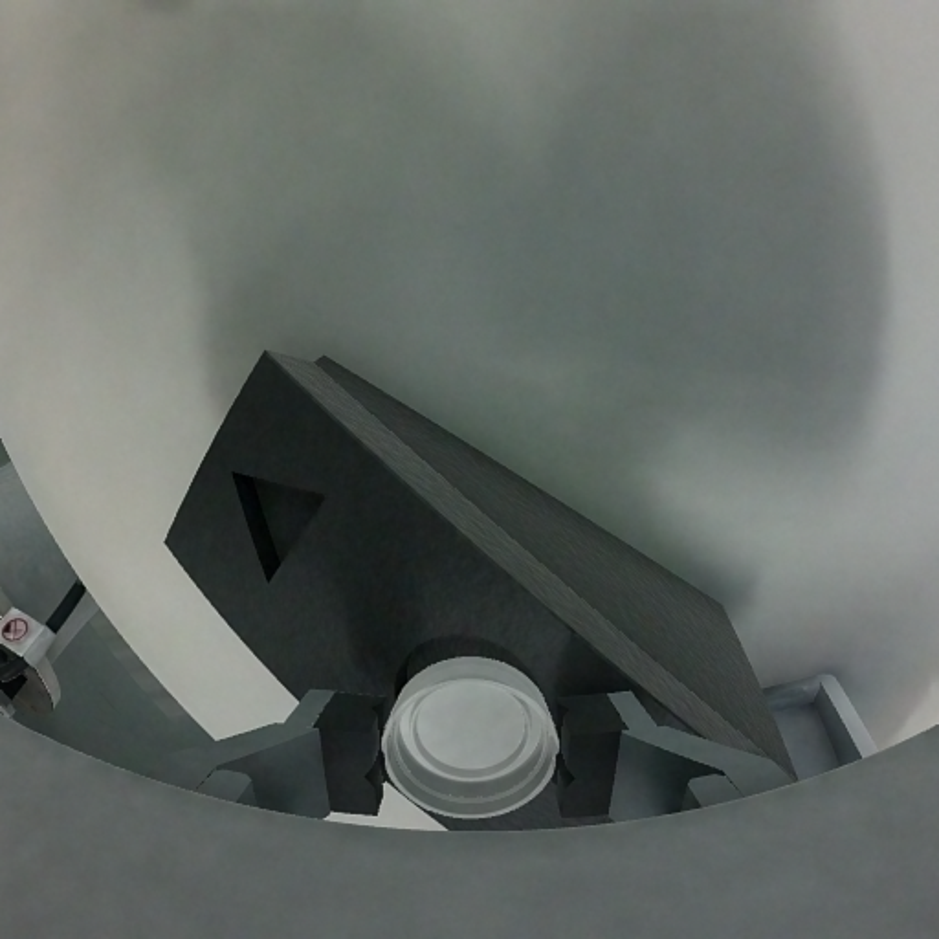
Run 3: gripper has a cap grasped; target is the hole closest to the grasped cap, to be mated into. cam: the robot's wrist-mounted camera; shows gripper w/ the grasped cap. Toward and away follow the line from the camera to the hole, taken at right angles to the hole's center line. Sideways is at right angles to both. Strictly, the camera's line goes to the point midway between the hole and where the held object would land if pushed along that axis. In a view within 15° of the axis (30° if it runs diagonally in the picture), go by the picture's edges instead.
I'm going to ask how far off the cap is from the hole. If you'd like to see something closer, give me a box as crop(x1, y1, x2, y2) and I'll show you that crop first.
crop(320, 570, 610, 860)
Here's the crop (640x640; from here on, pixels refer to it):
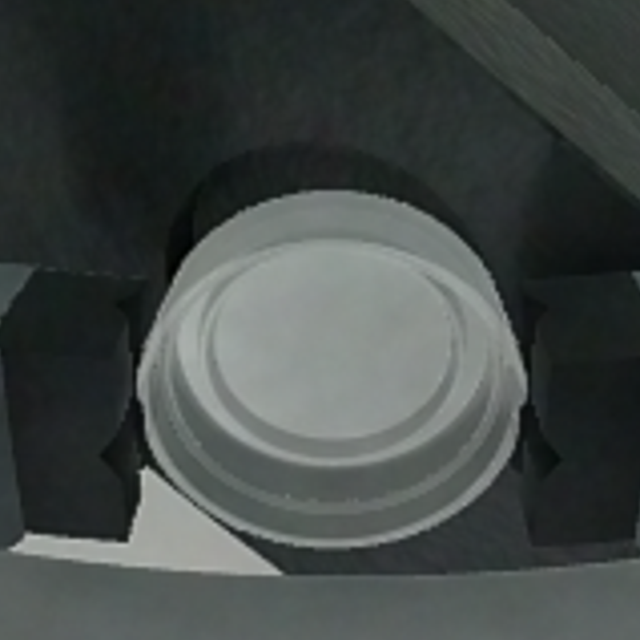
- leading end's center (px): [332, 339]
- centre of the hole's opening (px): [323, 296]
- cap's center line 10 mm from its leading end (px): [331, 397]
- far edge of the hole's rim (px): [264, 407]
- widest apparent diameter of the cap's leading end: 339 px
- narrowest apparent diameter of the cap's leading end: 281 px
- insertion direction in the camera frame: [0.27, -0.05, 0.96]
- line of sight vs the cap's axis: 30°
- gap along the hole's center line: 4.3 mm
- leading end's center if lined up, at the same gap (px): [310, 319]

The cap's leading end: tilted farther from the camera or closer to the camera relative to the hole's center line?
farther

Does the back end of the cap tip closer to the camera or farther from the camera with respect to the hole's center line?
closer

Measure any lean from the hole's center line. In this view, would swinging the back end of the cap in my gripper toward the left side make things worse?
No

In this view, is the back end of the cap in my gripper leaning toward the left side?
No

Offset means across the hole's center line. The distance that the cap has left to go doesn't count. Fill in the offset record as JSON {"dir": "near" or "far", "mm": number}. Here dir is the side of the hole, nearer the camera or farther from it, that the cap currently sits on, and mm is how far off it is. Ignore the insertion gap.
{"dir": "far", "mm": 1.0}

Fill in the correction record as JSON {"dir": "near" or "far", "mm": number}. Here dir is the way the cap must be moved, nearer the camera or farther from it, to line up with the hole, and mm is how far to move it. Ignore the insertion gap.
{"dir": "near", "mm": 1.0}

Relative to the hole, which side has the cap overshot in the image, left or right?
Right

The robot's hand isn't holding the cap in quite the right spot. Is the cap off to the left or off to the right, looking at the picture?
It's off to the right.
